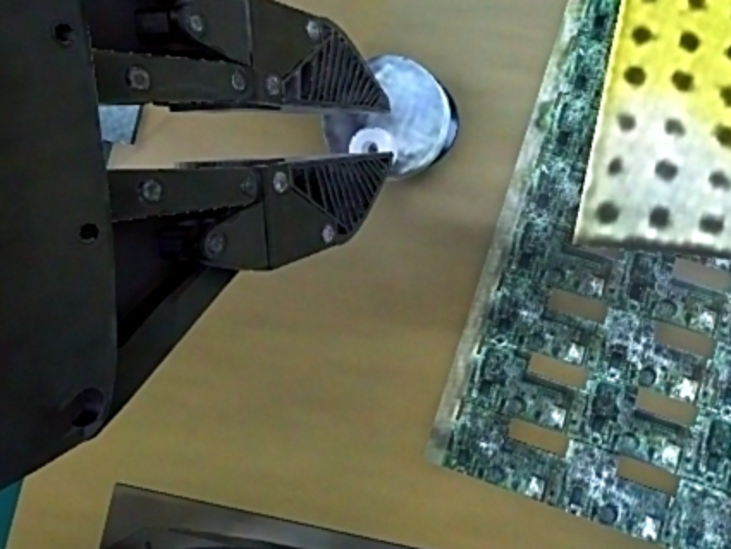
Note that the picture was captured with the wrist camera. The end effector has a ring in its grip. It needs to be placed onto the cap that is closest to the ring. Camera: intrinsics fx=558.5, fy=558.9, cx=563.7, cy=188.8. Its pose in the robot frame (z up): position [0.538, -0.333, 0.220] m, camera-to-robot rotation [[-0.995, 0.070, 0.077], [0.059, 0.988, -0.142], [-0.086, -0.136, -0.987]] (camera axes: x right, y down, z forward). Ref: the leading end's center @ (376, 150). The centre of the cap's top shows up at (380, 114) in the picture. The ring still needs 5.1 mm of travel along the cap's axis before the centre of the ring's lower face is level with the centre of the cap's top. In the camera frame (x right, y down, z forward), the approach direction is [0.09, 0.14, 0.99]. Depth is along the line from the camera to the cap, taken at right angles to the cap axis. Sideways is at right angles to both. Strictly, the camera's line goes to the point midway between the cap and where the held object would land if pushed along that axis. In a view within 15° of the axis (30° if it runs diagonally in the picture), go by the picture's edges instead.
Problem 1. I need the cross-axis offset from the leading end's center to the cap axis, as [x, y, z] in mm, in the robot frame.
[0.2, -14.5, 0.0]

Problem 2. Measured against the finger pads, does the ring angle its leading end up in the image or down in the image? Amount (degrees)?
Can't tell exactly from this view: somewhere between 12 degrees up and 17 degrees down. I'd look again from closer, or from another side.

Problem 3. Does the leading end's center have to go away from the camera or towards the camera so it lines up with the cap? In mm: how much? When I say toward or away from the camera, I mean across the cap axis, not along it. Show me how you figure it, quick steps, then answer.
Leading end at (376, 150), cap at (380, 114)
Gap along the axis ≈ 5.1 mm
Pushed straight on, it lands at (382, 153)
Its miss has a component of 21.0 px towards the camera
Scale that way ≈ 2.59 px/mm
Offset = 21.0 / 2.59 = 8.1 mm
=> 8.1 mm away

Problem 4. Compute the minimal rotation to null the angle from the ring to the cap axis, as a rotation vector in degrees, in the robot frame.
[6, -1, 0]

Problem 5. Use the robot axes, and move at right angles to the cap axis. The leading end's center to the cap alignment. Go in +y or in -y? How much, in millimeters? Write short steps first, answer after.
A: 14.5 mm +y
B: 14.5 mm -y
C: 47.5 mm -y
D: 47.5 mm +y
Move down in the image ≈ -12.0 mm, along [0.55, 0.84, 0.00]
Move away from the camera ≈ 8.1 mm, along [0.84, -0.55, 0.00]
y: -12.0 × 0.84 + 8.1 × -0.55 = -14.5 mm
=> B

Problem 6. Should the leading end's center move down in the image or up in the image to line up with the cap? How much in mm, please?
12.0 mm up

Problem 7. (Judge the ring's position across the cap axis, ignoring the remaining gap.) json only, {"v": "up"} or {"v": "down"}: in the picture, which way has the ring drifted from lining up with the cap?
{"v": "down"}
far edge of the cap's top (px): (329, 85)
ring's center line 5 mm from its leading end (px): (369, 149)
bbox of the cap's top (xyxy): [320, 54, 442, 176]
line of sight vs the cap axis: 28 degrees
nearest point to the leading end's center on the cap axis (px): (375, 110)
